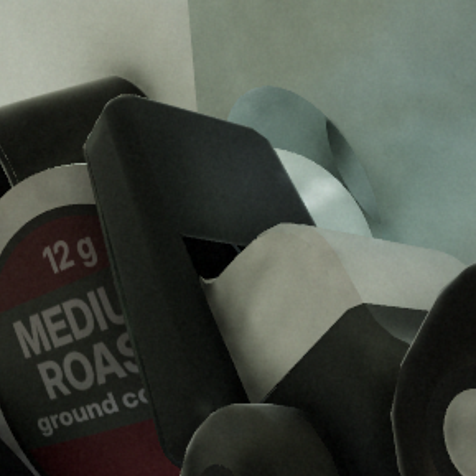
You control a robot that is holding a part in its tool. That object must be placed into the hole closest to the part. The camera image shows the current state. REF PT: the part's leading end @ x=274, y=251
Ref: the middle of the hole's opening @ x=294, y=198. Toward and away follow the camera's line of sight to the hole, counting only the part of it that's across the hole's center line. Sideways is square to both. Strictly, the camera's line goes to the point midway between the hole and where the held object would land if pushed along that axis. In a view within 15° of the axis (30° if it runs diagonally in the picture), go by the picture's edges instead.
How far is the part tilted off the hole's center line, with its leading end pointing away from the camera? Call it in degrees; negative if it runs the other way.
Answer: 28

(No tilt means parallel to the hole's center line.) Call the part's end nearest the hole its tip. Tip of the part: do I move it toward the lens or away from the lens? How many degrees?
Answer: Toward the lens, 28°

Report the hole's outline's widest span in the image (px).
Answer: 240 px

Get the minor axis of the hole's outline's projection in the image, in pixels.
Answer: 132 px

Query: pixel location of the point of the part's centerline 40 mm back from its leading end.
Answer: x=130, y=354

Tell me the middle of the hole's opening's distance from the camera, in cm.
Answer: 13.4 cm

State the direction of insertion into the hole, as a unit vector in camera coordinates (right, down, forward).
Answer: [0.81, -0.29, 0.51]

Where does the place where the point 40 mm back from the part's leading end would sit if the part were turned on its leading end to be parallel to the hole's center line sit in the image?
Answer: x=55, y=367

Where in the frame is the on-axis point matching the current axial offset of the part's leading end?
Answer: x=254, y=218

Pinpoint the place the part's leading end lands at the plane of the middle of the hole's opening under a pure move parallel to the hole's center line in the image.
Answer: x=314, y=231
